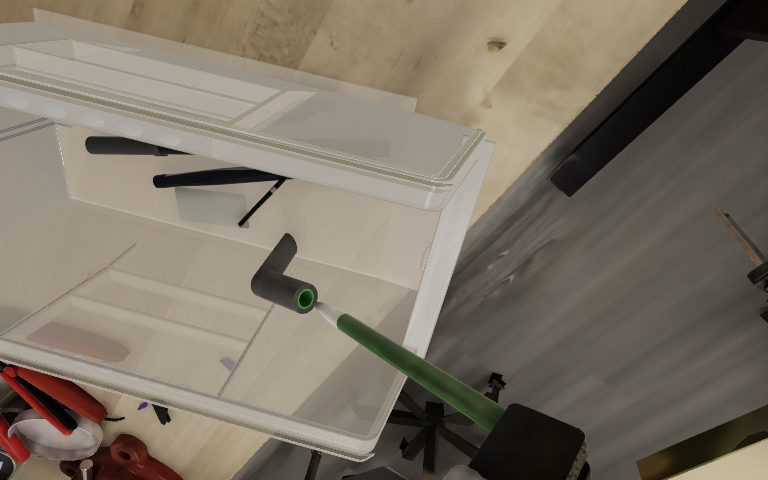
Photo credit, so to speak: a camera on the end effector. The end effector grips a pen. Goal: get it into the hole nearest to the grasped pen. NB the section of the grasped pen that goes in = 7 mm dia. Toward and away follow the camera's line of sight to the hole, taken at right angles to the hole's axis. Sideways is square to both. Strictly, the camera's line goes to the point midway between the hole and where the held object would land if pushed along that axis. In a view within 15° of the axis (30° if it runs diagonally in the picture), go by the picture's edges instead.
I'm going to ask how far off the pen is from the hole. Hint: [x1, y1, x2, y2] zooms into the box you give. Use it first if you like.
[260, 260, 360, 360]
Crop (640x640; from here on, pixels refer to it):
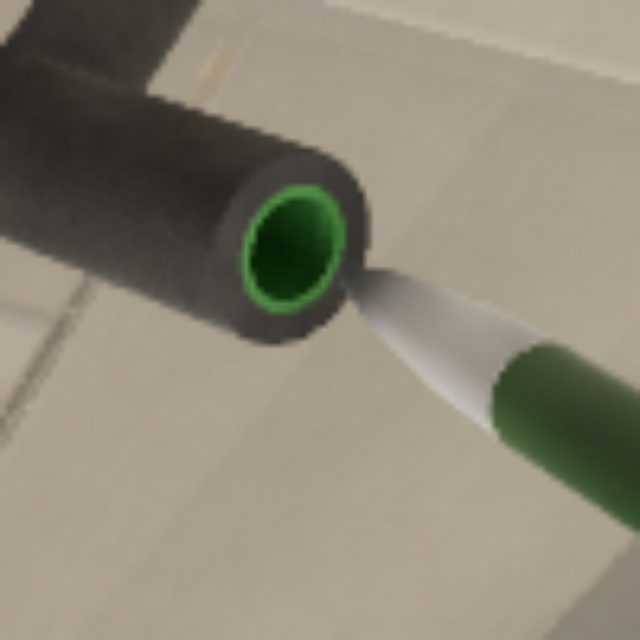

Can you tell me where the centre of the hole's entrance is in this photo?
x=293, y=248

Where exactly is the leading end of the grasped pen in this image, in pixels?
x=346, y=273

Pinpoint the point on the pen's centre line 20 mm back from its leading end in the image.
x=462, y=347

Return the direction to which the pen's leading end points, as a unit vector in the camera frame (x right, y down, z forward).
[-0.57, -0.18, 0.80]

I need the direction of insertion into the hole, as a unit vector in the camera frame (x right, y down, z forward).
[-0.74, -0.15, 0.65]

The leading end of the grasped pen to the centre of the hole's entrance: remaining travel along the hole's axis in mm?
2.3 mm

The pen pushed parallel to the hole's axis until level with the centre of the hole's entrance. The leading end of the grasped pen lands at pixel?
x=329, y=267

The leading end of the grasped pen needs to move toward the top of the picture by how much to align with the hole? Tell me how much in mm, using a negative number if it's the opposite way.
0.4

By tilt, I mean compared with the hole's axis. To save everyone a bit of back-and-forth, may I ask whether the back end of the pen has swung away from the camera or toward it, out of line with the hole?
Toward

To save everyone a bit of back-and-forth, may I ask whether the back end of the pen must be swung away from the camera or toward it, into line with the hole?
Away

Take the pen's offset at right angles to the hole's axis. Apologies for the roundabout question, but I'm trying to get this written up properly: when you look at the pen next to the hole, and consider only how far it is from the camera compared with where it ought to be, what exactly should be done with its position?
Move it closer to the camera

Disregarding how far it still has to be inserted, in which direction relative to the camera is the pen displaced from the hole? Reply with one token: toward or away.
away

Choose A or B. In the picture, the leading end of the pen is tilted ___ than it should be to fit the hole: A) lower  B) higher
B

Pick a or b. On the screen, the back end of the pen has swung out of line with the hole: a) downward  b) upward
a
